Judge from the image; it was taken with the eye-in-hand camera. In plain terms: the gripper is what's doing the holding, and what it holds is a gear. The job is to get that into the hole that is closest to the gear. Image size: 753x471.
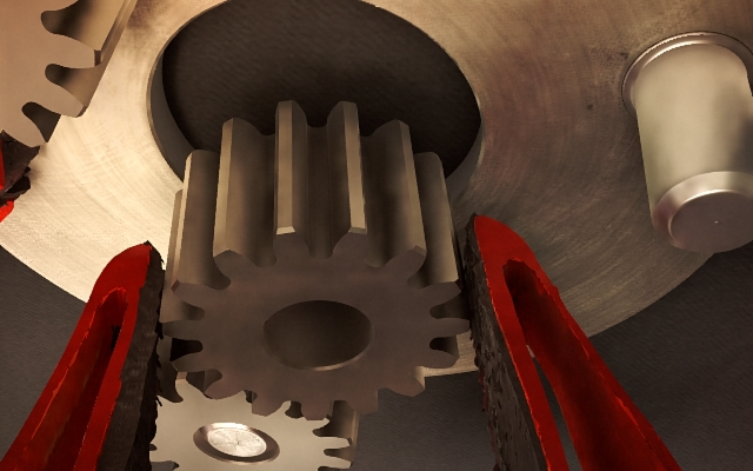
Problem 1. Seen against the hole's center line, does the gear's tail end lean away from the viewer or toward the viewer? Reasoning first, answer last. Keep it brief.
Leading end at [314, 206]
20 mm back along its center line: [317, 305]
If it were straight, that would be at [294, 309]
The difference has a component of 7.0 px toward the viewer
At about 4.12 px/mm, that's 7.0 / 4.12 = 1.7 mm
Its tail end leans asin(1.7 / 20) = 5° that way, so its leading end points away from the viewer
Answer: Toward

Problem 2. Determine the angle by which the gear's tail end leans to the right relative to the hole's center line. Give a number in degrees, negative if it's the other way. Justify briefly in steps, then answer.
Leading end at [314, 206]
20 mm back along its center line: [317, 305]
If it were straight, that would be at [294, 309]
The difference has a component of 21.1 px to the right
At about 7.09 px/mm, that's 21.1 / 7.09 = 3.0 mm
Its tail end leans asin(3.0 / 20) = 9° that way, so its leading end points to the left
Answer: 9

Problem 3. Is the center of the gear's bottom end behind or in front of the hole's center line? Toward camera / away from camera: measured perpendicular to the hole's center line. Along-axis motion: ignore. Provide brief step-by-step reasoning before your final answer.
Leading end at [314, 206], hole at [315, 135]
Gap along the axis ≈ 5.6 mm
Pushed straight in, it lands at [319, 180]
Its miss has a component of 43.1 px away from the viewer
Scale that way ≈ 4.52 px/mm
Offset = 43.1 / 4.52 = 9.5 mm
Answer: Behind
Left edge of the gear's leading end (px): [175, 193]
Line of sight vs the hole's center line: 44 deg
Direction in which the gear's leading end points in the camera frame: [-0.07, -0.72, 0.69]
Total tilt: 10 deg
